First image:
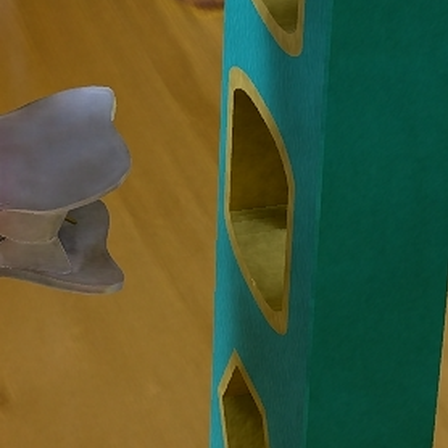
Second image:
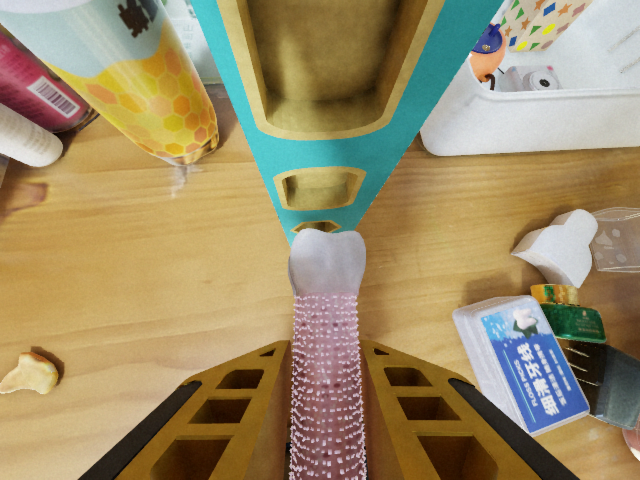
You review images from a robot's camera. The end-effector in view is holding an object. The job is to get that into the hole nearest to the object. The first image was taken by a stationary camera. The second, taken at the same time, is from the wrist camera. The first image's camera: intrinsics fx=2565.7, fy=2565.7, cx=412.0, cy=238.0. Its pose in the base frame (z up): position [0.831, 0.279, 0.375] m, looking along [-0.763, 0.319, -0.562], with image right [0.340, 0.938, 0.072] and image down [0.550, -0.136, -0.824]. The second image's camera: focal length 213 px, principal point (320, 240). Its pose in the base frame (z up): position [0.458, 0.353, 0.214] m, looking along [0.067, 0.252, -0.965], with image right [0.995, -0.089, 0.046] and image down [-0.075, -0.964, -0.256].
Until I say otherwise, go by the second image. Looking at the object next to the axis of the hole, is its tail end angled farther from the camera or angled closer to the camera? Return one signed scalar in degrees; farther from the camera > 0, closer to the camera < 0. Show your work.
If it were straight, the object would be seen about 75° from end-on
It's seen about 74° from end-on
Its tail end leans 75 - 74 = 1° closer to the camera, so its leading end points farther from the camera
So: -1

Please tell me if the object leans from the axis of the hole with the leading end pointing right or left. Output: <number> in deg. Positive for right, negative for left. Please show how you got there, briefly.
Leading end at (323, 239)
50 mm back along its center line: (324, 371)
If it were straight, that would be at (335, 370)
The difference has a component of 11.1 px left
At about 2.72 px/mm, that's 11.1 / 2.72 = 4.1 mm
Its tail end leans asin(4.1 / 50) = 5° that way, so its leading end points right
So: +5

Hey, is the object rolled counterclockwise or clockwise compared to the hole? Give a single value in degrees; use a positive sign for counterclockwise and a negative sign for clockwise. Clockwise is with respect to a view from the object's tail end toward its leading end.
-8

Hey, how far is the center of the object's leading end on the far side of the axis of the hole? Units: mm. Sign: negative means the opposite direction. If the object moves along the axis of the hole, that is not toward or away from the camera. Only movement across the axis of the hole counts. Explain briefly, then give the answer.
The second image: leading end at (323, 239), hole at (319, 192)
The first image: leading end at (120, 188), hole at (257, 199)
Let g be the gap along the axis, d the offset away from the second image's camera, and s the offset to the right in the second image
s ≈ -0.2 mm
In the second image it looks 19.7 mm out along the axis: 0.89 g + 0.46 d = 19.7
In the first image it looks -5.2 mm across the axis (down is positive): 0.87 d + 0.5 s = -5.2
Solving: g = 25.2 mm, d = -5.9 mm
So: -5.9
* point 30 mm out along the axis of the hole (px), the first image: (93, 222)
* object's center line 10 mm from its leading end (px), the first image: (63, 192)
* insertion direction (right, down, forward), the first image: [0.94, -0.14, 0.32]
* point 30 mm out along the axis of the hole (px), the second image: (325, 253)
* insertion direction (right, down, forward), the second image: [-0.09, -0.96, 0.25]
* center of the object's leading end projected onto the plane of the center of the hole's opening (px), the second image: (318, 186)
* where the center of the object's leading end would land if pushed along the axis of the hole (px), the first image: (257, 170)

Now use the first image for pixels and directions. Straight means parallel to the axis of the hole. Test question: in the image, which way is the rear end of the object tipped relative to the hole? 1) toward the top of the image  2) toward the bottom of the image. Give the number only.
1

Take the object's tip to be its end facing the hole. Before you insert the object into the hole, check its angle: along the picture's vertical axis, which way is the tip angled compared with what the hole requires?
Down
